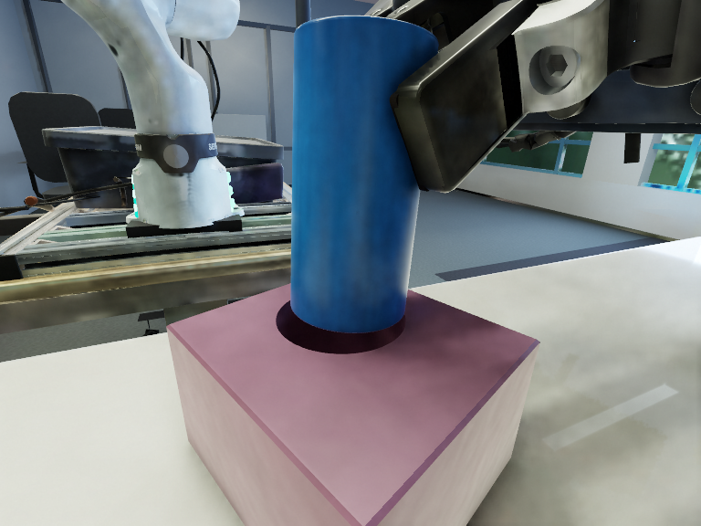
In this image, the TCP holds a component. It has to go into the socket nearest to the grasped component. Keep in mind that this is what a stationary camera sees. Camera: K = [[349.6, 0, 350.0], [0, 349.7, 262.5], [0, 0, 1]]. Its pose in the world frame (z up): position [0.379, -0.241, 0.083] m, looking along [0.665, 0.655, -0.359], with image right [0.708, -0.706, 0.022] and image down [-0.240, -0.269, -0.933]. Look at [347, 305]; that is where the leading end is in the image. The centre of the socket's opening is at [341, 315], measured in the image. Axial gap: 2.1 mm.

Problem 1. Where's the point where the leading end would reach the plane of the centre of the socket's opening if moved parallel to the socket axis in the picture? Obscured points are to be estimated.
[347, 312]

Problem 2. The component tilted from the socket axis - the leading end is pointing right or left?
left

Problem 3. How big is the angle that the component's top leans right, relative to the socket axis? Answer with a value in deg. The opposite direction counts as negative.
+3

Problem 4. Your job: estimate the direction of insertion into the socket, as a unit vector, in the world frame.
[0.00, 0.00, -1.00]

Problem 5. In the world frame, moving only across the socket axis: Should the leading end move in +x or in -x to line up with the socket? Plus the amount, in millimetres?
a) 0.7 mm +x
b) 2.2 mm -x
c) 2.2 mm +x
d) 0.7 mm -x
b

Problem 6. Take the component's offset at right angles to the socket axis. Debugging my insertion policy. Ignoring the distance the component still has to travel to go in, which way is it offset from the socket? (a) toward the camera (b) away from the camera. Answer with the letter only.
b

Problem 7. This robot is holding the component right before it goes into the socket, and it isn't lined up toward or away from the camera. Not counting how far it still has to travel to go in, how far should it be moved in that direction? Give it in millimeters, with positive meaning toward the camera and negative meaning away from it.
+1.4 mm

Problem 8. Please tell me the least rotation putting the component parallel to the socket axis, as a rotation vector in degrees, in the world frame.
[0, -4, 0]

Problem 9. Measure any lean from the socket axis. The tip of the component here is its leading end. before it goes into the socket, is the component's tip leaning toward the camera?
yes

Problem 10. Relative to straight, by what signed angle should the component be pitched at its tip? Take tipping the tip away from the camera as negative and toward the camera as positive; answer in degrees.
-3°

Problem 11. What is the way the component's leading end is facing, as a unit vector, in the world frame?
[-0.06, 0.00, -1.00]
